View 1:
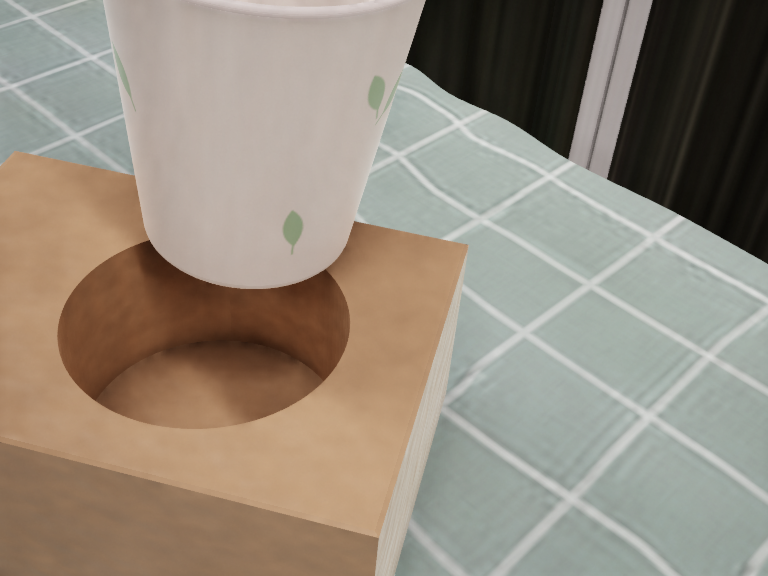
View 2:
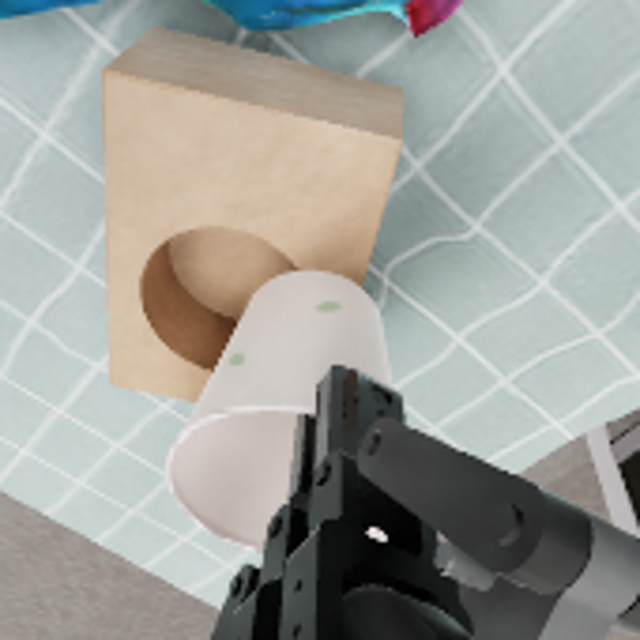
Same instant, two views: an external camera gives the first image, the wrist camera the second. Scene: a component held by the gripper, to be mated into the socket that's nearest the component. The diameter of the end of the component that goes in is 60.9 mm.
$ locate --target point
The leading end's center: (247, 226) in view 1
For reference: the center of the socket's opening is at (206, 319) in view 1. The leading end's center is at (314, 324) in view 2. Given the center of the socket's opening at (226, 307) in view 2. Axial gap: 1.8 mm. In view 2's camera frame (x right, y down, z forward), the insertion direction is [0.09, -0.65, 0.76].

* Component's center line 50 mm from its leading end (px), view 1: (260, 49)
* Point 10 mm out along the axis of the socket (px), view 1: (204, 286)
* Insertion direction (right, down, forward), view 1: [-0.06, 0.75, 0.66]
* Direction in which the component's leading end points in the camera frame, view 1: [-0.14, 0.74, 0.65]
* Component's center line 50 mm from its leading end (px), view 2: (298, 422)
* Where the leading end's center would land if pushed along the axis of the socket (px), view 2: (314, 321)
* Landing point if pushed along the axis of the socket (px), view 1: (247, 231)

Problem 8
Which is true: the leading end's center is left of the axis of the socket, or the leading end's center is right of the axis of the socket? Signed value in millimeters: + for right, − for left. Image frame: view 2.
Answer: +33

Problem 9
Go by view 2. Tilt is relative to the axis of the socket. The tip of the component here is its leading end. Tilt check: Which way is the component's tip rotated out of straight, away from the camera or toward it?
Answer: The tip is rotated 4.3° toward the camera.

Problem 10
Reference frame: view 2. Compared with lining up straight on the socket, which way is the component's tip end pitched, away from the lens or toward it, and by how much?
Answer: Toward the lens, 4.3°

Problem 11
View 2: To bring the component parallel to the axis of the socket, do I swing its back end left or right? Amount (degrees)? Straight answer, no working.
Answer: Left, 1.4 deg

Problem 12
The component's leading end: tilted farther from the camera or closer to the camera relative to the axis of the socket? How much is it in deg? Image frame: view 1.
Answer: Farther, 0.7 deg

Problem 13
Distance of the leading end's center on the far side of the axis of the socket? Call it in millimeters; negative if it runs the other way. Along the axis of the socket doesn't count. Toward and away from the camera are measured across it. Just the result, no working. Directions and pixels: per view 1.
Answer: +32
